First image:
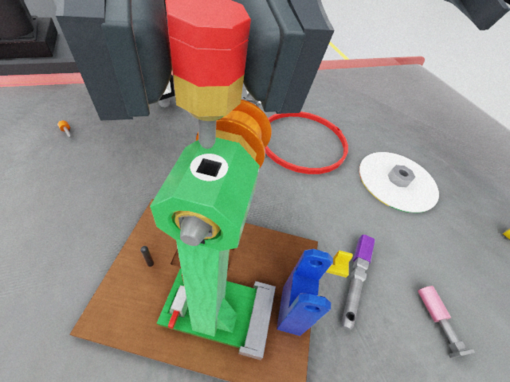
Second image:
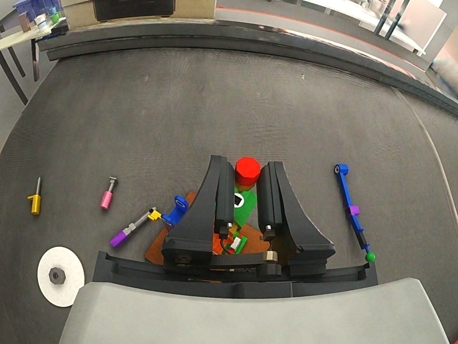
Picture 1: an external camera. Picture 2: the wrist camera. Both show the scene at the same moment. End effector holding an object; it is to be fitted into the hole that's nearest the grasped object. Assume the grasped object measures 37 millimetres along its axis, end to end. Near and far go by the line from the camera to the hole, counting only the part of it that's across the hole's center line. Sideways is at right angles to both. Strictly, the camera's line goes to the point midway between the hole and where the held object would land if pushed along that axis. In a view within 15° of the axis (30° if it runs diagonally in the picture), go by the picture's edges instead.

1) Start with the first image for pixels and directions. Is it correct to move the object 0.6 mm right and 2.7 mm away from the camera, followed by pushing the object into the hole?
Yes. It's already straight, so go ahead.
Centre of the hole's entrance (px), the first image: [209, 166]
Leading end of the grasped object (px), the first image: [207, 145]
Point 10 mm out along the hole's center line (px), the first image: [208, 145]
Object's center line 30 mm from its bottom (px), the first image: [208, 44]
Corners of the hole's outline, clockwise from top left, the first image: [203, 158], [221, 162], [215, 176], [196, 171]
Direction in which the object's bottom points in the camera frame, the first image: [-0.15, 0.60, 0.79]
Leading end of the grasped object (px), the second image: [240, 191]
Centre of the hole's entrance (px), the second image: [236, 200]
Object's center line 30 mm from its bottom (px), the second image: [246, 172]
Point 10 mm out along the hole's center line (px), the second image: [238, 195]
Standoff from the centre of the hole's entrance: 12.5 mm
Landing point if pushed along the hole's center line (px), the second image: [237, 197]
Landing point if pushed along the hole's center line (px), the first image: [207, 172]
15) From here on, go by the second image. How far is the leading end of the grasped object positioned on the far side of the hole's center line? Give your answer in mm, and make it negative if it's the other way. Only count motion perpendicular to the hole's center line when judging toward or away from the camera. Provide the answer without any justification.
+2.8
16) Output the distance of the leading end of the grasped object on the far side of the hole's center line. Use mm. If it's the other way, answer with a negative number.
+2.8
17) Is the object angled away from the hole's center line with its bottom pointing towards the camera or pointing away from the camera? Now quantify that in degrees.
Towards, 1°
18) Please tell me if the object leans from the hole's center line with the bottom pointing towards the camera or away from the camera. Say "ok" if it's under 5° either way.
ok
